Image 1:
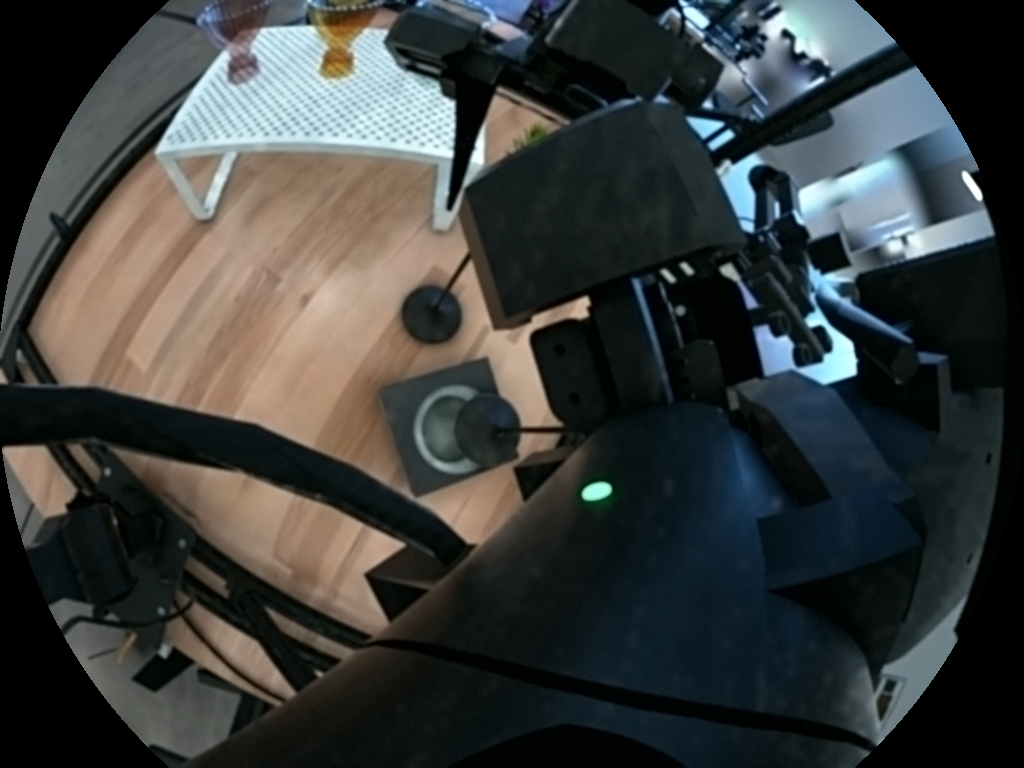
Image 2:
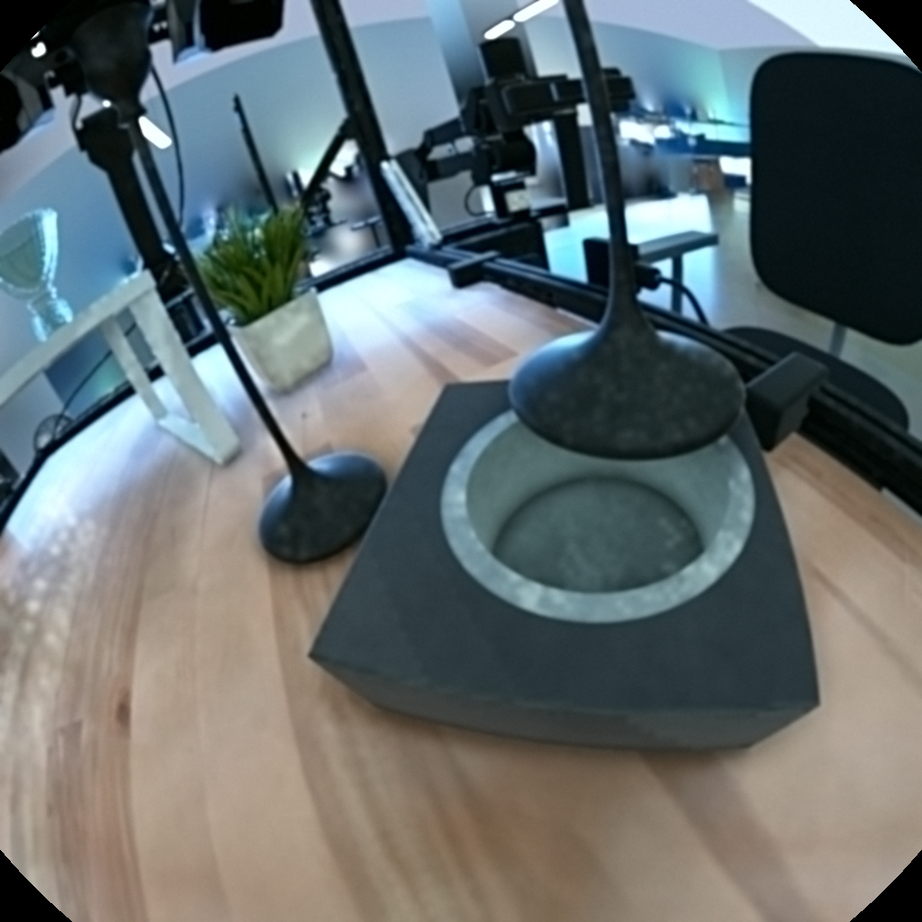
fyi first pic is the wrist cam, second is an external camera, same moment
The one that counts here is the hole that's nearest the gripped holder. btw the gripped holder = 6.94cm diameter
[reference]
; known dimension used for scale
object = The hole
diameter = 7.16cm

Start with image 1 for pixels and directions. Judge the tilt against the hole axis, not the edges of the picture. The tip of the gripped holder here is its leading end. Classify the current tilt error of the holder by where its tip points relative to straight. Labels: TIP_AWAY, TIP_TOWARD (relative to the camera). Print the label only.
TIP_TOWARD
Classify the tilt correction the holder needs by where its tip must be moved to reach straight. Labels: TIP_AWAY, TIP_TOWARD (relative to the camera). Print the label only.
TIP_AWAY
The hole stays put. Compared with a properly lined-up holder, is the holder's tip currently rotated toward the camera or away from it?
The tip is rotated 3° toward the camera.
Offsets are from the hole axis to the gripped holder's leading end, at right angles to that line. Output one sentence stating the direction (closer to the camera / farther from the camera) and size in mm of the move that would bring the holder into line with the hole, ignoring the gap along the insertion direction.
Move it 26.6 mm closer to the camera.
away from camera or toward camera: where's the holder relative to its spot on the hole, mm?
away from camera, 26.6 mm
